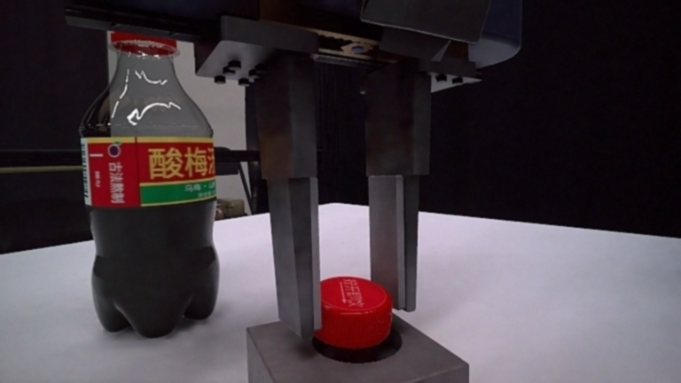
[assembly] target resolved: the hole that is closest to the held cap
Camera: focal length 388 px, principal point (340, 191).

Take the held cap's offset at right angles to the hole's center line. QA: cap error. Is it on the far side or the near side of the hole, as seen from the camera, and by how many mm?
Far side, 3.3 mm
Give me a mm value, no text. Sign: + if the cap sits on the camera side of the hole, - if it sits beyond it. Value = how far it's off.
-3.3
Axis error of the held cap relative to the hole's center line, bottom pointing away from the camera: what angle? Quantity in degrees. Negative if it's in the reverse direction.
7
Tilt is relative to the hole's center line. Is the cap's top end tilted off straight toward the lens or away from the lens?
Toward the lens, 7 degrees.
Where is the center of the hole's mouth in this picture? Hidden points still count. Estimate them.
(356, 338)
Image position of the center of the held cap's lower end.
(348, 324)
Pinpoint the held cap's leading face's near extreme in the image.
(347, 349)
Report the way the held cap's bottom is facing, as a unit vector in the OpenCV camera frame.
[-0.07, 0.97, 0.22]
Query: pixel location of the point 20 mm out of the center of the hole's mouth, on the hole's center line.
(356, 283)
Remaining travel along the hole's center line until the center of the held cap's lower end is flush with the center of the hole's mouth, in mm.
3.9 mm
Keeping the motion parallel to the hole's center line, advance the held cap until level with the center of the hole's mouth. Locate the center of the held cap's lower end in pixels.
(348, 334)
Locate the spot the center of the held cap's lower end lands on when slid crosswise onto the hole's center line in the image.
(356, 328)
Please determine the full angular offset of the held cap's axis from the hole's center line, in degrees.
8 degrees
